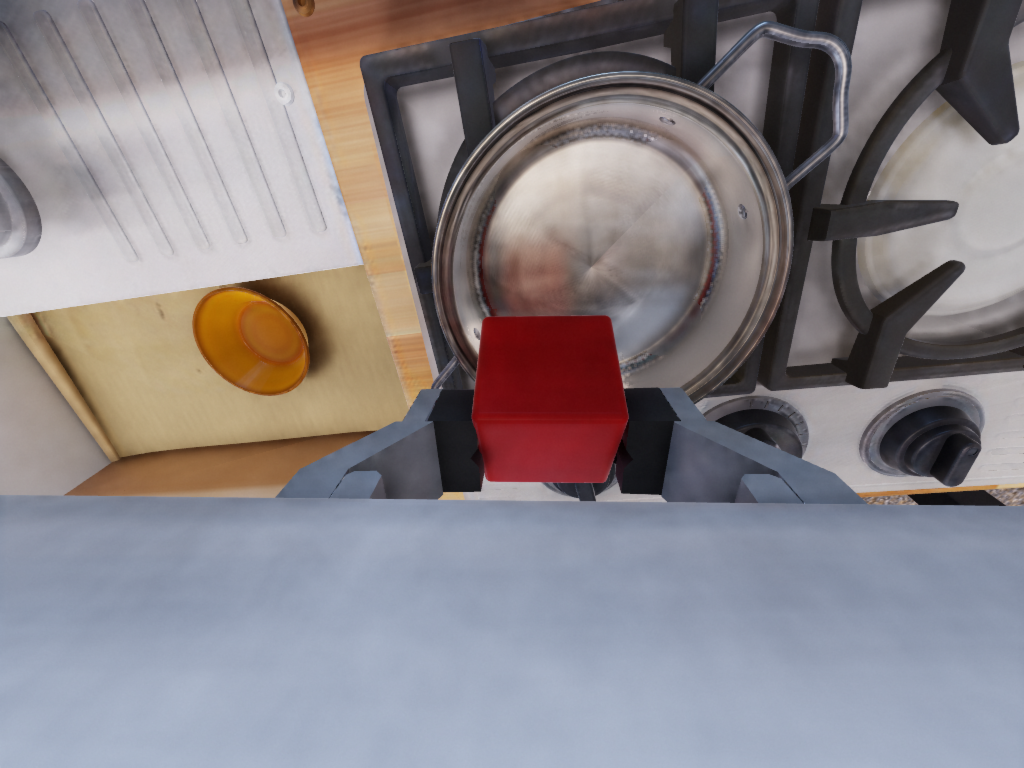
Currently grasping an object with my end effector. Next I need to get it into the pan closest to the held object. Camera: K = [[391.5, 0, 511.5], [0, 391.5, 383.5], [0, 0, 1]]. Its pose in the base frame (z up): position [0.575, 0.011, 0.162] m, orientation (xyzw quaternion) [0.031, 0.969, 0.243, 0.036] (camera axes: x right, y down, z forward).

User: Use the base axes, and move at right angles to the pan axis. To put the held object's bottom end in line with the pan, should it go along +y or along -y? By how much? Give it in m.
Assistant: -y, 0.0113 m

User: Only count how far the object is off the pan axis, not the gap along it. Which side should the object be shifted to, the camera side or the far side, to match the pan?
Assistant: The camera side, 6.9 mm.

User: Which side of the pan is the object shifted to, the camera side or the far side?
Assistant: The far side, 6.9 mm.

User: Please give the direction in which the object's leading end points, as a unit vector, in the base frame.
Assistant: [-0.01, -0.41, -0.91]

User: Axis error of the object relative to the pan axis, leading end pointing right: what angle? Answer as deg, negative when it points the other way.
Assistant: 6

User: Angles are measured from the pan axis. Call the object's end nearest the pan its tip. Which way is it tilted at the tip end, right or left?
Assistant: right

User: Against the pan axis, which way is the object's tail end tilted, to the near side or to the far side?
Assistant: far side

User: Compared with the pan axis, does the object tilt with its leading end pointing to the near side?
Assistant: yes

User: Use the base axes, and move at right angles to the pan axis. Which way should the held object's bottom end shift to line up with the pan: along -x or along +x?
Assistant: -x

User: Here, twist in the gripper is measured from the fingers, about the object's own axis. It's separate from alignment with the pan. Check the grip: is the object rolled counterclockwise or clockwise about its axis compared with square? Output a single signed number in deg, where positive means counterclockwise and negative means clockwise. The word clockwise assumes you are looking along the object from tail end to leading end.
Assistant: -1

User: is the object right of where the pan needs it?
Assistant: no

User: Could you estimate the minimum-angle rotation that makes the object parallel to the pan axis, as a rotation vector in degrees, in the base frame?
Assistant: [24, -1, 0]

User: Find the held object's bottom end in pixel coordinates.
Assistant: (544,355)

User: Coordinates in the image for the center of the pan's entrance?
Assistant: (604,290)

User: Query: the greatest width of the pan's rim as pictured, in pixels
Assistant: 367 px

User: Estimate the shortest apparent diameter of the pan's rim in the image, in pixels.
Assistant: 329 px

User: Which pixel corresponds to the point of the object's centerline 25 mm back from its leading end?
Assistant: (547,440)

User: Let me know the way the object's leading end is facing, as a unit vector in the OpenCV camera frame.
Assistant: [0.03, -0.79, 0.61]

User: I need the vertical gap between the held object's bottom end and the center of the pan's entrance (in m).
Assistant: 0.0181 m

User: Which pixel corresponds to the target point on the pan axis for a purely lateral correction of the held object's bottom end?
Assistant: (615,309)

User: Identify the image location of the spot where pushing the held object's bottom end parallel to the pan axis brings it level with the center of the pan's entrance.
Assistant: (543,331)

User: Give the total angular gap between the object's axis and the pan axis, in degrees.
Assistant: 24°
